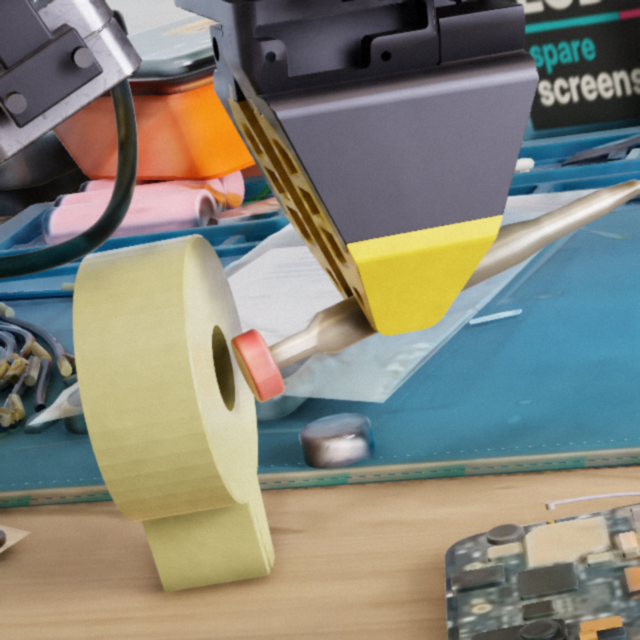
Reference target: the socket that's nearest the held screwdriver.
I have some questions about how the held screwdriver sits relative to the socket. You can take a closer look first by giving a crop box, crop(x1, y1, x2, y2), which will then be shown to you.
crop(190, 270, 440, 520)
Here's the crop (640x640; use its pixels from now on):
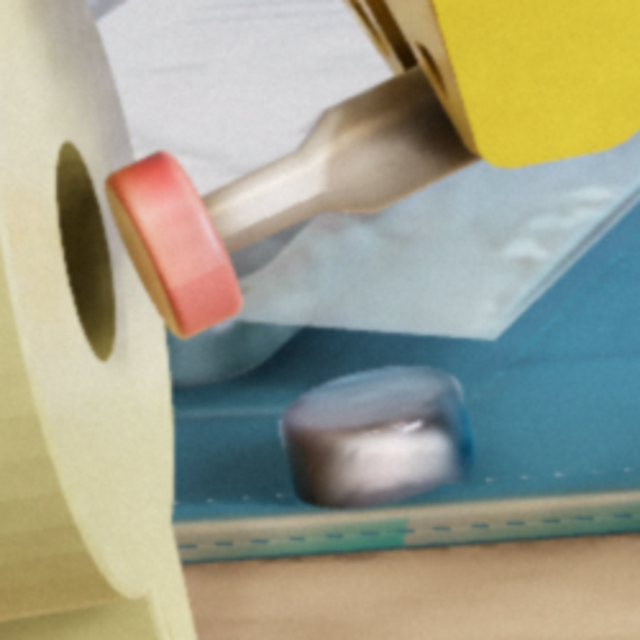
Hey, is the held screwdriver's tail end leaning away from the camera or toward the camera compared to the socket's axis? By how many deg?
Away, 18°
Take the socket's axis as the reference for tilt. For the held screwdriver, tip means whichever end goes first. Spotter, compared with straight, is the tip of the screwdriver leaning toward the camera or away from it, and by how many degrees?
Toward the camera, 18°
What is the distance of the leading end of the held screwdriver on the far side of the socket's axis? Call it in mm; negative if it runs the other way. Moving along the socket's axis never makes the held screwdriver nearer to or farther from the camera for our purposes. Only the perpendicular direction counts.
-2
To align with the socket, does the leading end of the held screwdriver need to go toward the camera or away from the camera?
Away
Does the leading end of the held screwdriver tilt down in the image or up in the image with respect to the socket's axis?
Down
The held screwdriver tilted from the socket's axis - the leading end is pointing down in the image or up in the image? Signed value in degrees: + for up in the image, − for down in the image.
-15
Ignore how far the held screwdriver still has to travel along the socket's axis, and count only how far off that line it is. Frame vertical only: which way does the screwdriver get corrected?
Toward the top
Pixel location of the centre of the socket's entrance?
(86, 251)
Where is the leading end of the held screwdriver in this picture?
(140, 259)
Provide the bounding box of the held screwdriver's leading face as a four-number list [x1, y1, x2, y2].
[100, 177, 180, 342]
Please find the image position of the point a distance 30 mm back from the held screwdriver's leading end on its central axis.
(438, 119)
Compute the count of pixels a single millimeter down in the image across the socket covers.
11.1
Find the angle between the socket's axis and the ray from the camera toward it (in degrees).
78°
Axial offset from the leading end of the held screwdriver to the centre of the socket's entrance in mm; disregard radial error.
5 mm
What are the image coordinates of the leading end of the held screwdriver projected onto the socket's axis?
(141, 241)
